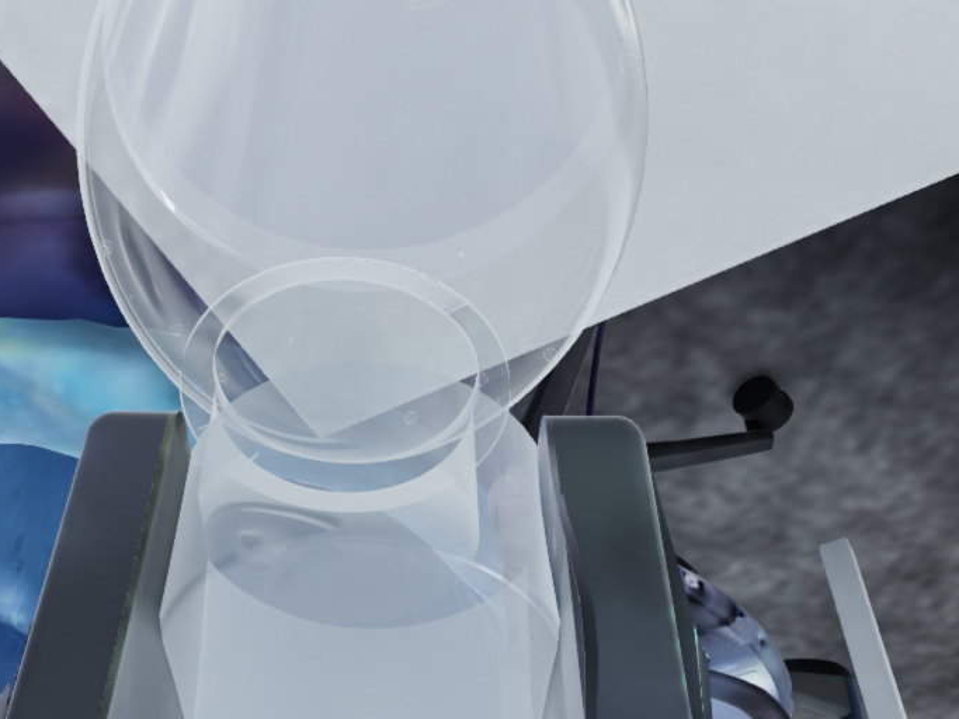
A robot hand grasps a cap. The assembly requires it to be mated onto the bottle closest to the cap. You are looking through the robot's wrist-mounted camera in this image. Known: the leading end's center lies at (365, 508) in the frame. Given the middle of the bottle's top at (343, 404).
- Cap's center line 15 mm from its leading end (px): (360, 653)
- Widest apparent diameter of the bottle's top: 331 px
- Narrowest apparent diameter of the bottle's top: 244 px
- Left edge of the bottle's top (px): (177, 396)
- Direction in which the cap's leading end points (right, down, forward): [0.06, -0.66, 0.75]
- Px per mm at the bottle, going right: 10.0
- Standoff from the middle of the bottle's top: 23.4 mm
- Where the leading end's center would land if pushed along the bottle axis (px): (373, 324)

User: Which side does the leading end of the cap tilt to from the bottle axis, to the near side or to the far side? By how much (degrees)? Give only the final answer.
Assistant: Far side, 3°

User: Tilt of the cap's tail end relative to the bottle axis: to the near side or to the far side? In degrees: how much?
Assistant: Near side, 3°

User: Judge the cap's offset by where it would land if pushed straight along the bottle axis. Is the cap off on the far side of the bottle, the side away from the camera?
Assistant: No
